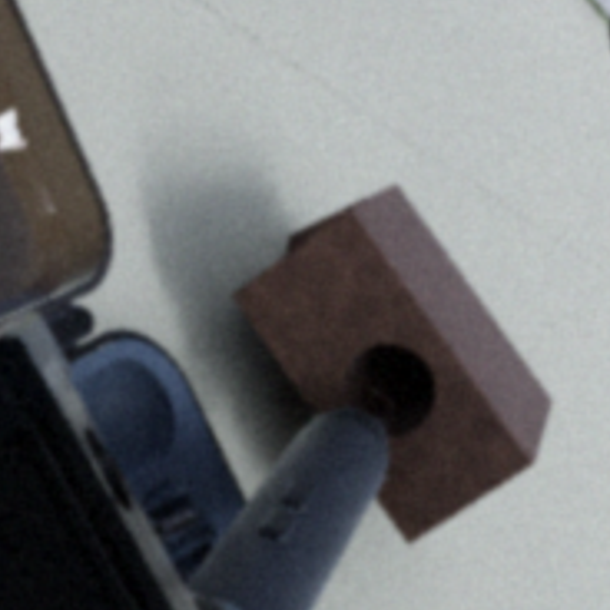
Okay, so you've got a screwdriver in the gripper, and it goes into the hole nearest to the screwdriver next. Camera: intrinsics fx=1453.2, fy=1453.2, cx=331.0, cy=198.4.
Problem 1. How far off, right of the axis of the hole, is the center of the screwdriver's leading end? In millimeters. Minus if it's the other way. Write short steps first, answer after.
Leading end at (370, 410), hole at (388, 390)
Gap along the axis ≈ 1.9 mm
Pushed straight in, it lands at (372, 407)
Its miss has a component of 15.5 px left
Scale that way ≈ 5.3 px/mm
Offset = 15.5 / 5.3 = 2.9 mm
Final answer: -2.9
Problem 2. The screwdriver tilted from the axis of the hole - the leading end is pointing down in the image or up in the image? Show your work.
Leading end at (370, 410)
50 mm back along its center line: (298, 523)
If it were straight, that would be at (307, 491)
The difference has a component of 33.6 px down in the image
At about 6.39 px/mm, that's 33.6 / 6.39 = 5.3 mm
Its back end leans asin(5.3 / 50) = 6° that way, so its leading end points up in the image
Final answer: Up
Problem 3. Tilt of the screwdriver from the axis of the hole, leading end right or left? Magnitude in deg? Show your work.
Leading end at (370, 410)
50 mm back along its center line: (298, 523)
If it were straight, that would be at (307, 491)
The difference has a component of 9.4 px left
At about 6.41 px/mm, that's 9.4 / 6.41 = 1.5 mm
Its back end leans asin(1.5 / 50) = 2° that way, so its leading end points right
Final answer: 2° right
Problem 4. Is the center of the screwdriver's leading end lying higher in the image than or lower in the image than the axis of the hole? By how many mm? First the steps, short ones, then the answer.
Leading end at (370, 410), hole at (388, 390)
Gap along the axis ≈ 1.9 mm
Pushed straight in, it lands at (372, 407)
Its miss has a component of 17.9 px down in the image
Scale that way ≈ 5.27 px/mm
Offset = 17.9 / 5.27 = 3.4 mm
Final answer: 3.4 mm lower
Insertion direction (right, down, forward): [0.22, -0.11, 0.97]
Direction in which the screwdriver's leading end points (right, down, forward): [0.25, -0.21, 0.95]
